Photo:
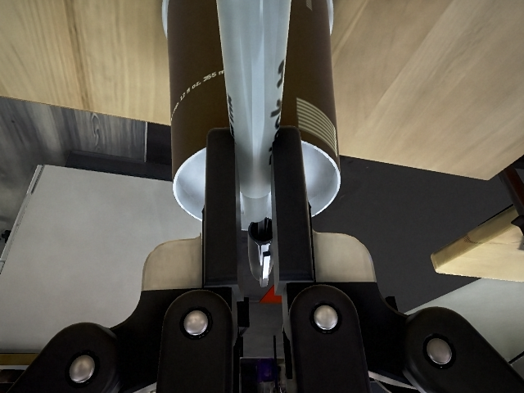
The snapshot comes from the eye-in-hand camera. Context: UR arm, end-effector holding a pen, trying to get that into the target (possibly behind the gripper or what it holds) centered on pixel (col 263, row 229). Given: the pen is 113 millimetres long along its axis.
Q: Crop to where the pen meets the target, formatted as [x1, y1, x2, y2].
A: [210, 140, 330, 260]
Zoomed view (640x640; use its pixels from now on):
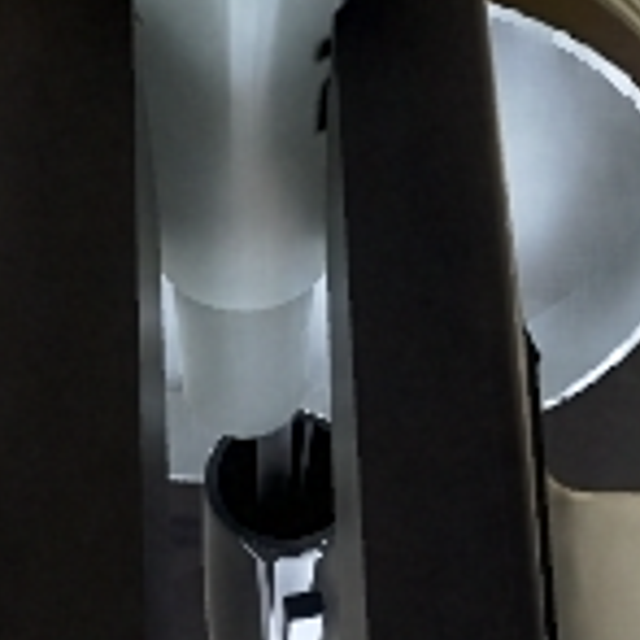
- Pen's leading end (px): (244, 379)
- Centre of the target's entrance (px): (285, 477)
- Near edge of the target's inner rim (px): (283, 539)
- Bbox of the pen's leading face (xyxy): [181, 320, 307, 438]
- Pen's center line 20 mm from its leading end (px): (243, 264)
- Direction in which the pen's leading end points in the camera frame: [-0.01, 0.39, 0.92]
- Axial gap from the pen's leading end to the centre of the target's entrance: 10.2 mm
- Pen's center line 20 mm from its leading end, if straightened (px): (248, 213)
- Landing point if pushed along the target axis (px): (243, 448)
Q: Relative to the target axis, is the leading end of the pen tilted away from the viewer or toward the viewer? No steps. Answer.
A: Away
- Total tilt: 11°
